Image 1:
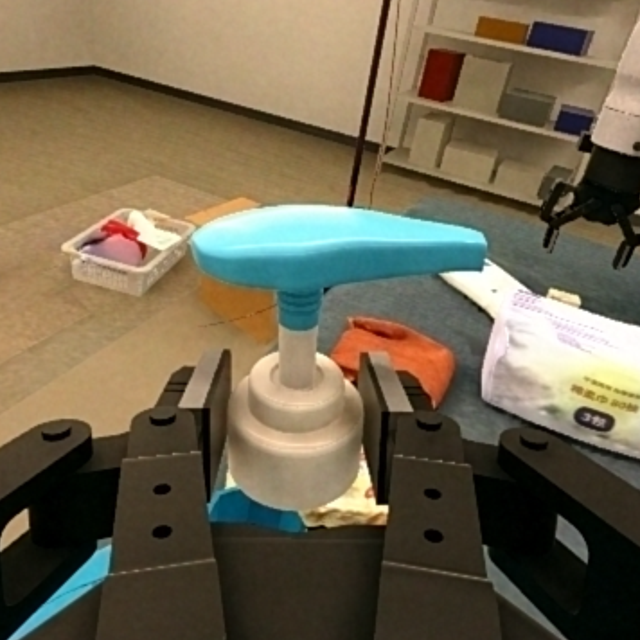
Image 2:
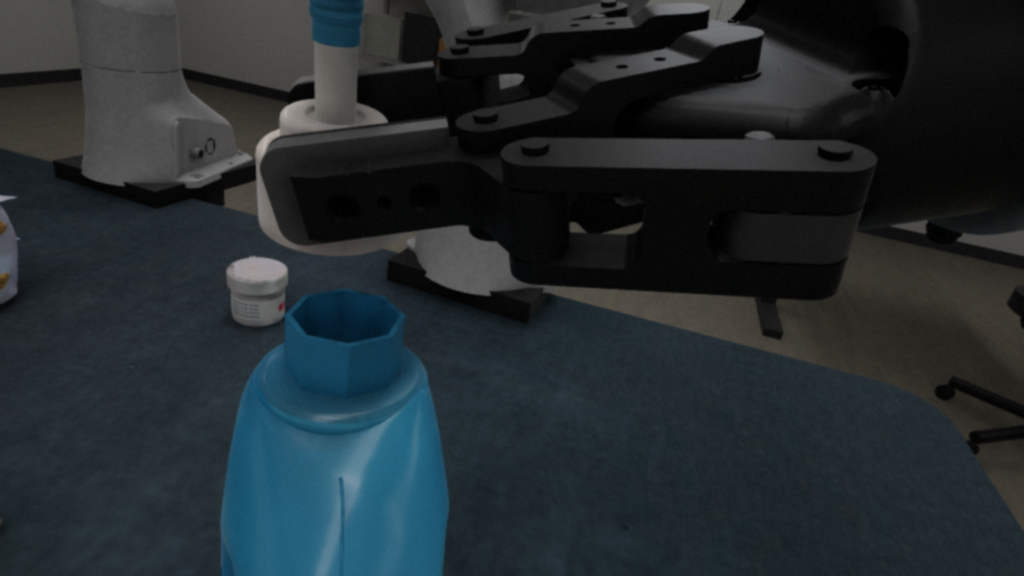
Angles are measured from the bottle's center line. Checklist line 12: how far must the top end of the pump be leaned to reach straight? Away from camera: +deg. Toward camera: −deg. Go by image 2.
7.2°
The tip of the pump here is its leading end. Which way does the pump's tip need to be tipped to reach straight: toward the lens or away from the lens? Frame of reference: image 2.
Toward the lens, by 7.2°.
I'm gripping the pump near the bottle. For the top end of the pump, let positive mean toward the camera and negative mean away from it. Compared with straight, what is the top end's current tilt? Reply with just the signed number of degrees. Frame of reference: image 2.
7.2
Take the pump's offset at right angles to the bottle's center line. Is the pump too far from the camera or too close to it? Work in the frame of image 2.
Too far from the camera, by 8 mm.
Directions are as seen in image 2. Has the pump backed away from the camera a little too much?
Yes
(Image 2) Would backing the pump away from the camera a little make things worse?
Yes
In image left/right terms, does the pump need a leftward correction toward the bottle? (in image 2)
No
